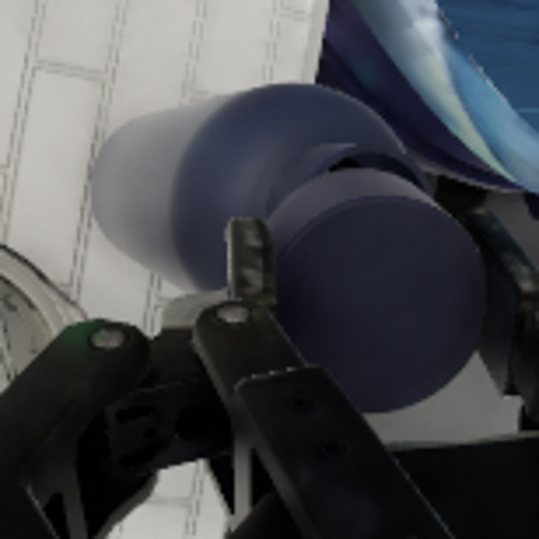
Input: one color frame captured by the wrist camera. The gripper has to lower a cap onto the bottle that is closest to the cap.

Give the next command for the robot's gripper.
Tilt the cap's rear end 13° toward the top of the picture and 13° away from the viewer, pivoting on its leading end. Shift the cap 10.4 mm toward the top of the picture and 9.9 mm away from the viewer. Then push it straight on.
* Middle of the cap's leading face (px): (354, 266)
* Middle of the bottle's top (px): (369, 221)
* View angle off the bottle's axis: 27°
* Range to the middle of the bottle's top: 20.2 cm
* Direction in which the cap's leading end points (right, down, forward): [-0.02, -0.19, 0.98]
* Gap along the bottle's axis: 17.1 mm
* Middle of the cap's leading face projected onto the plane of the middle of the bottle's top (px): (322, 257)
